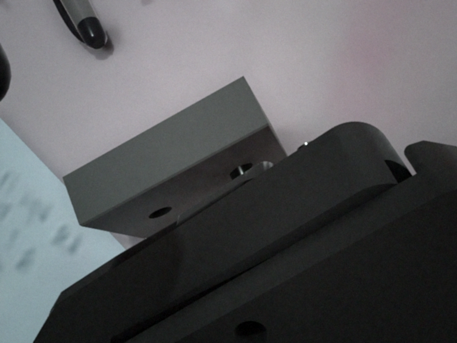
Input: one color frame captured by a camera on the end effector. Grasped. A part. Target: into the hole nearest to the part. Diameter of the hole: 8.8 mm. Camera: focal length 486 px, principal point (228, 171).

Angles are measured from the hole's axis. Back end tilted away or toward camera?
toward
